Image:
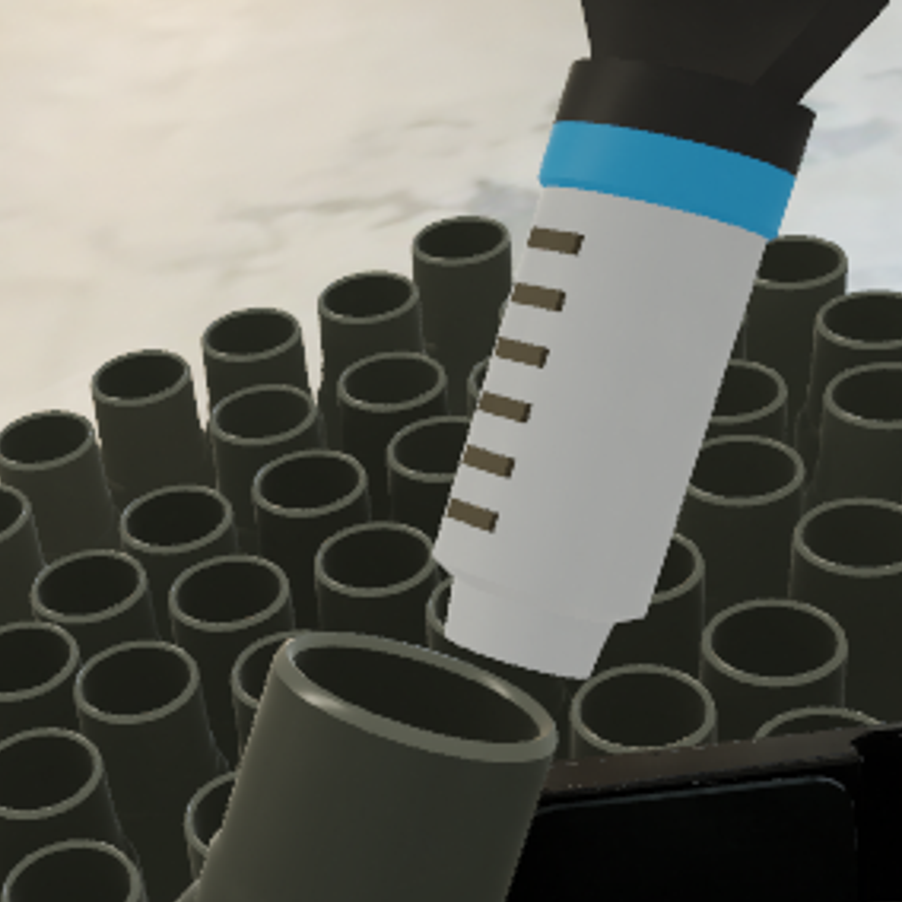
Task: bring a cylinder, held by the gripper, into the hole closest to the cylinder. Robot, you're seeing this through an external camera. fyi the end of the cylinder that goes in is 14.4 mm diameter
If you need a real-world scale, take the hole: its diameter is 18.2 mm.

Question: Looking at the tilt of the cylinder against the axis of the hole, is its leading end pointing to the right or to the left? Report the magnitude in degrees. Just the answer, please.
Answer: Right, 1°
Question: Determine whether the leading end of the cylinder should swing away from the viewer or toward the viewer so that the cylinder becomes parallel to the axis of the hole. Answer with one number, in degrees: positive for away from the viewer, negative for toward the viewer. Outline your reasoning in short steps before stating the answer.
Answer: If it were straight, the cylinder would be seen about 75° from end-on
It's seen about 83° from end-on
Its rear end leans 83 - 75 = 8° away from the viewer, so its leading end points toward the viewer
Final answer: 8
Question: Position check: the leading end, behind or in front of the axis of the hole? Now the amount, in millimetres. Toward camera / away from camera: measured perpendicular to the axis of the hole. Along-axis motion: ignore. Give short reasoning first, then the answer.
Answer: Leading end at (516, 655), hole at (418, 686)
Gap along the axis ≈ 5.8 mm
Pushed straight in, it lands at (490, 732)
Its miss has a component of 22.3 px toward the viewer
Scale that way ≈ 4.11 px/mm
Offset = 22.3 / 4.11 = 5.4 mm
Final answer: In front, 5.4 mm
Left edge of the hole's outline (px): (294, 647)
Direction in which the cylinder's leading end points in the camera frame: [-0.25, 0.95, 0.20]
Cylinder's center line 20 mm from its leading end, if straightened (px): (611, 369)
